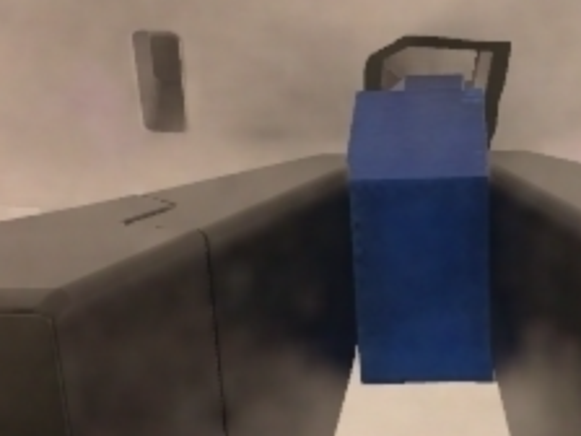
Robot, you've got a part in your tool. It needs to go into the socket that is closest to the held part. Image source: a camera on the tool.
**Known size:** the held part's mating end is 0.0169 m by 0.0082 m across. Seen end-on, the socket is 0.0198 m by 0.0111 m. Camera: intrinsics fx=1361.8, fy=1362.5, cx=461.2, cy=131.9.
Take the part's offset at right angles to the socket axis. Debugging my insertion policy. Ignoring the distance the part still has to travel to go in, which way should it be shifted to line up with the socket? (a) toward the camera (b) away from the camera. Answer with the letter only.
a

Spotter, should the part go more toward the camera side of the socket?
Yes

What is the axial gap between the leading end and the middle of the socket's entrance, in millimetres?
4.1

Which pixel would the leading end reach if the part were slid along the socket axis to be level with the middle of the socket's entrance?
(427,116)

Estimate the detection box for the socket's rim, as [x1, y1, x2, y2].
[374, 47, 492, 162]

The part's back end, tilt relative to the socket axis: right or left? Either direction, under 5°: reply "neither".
neither

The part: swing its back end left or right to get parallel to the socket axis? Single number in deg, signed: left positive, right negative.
-1

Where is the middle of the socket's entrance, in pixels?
(430,107)

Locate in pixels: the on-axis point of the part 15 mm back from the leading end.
(424,220)

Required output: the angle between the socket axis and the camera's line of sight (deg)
53

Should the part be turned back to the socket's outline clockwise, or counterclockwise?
clockwise

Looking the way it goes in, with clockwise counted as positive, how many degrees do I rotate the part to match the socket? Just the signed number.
+8

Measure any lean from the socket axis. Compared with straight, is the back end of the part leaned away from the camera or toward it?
Toward the camera

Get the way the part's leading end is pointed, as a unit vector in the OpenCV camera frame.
[0.00, -0.44, 0.90]

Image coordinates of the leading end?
(427,148)

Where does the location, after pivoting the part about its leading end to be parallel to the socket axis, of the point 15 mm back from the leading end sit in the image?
(426,274)

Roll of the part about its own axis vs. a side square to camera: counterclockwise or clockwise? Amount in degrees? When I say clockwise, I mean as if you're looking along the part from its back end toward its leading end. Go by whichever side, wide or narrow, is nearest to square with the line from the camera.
5° counterclockwise

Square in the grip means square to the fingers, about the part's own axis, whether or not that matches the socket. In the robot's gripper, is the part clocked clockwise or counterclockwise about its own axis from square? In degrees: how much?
1° counterclockwise
